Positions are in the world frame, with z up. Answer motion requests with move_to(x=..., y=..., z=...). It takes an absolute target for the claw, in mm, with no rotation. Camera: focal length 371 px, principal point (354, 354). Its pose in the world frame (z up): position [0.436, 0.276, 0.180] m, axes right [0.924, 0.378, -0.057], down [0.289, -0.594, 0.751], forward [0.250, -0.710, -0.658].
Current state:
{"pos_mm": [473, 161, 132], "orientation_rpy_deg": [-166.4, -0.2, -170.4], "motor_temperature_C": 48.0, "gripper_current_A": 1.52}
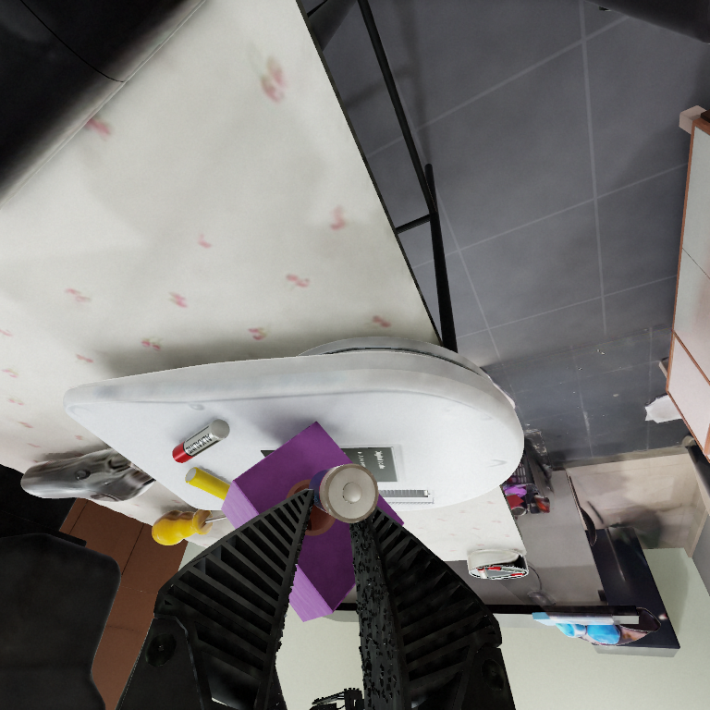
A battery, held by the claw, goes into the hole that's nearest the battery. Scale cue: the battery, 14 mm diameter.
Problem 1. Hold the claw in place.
move_to(x=473, y=161, z=132)
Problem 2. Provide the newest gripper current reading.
1.52 A
